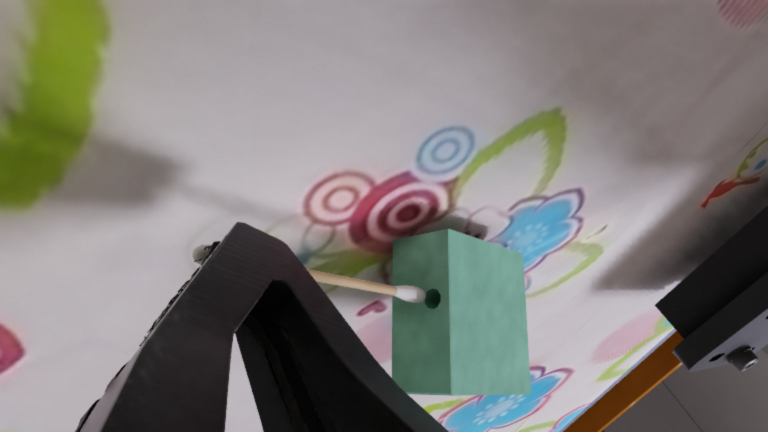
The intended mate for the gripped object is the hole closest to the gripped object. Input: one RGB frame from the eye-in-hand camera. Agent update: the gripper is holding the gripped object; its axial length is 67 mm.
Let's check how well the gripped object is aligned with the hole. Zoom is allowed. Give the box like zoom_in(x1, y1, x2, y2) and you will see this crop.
zoom_in(330, 240, 460, 370)
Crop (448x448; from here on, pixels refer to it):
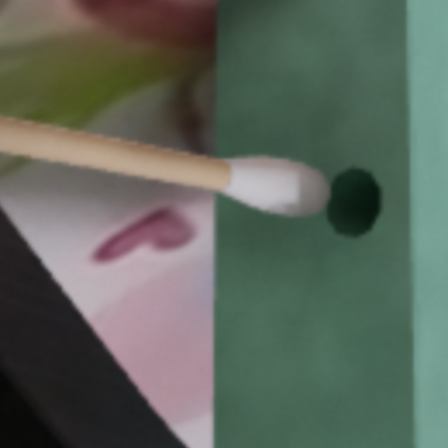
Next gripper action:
Move the gripped object 2.8 mm to the near side. Then guide it straight in.
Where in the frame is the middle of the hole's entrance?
(353, 202)
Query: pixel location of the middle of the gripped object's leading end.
(323, 194)
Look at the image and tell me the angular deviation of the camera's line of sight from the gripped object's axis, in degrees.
38°
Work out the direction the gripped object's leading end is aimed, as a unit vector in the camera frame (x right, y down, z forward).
[0.66, 0.22, 0.72]
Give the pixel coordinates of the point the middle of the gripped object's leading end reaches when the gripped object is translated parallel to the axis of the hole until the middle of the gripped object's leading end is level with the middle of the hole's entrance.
(324, 194)
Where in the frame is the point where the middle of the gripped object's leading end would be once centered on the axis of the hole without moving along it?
(351, 202)
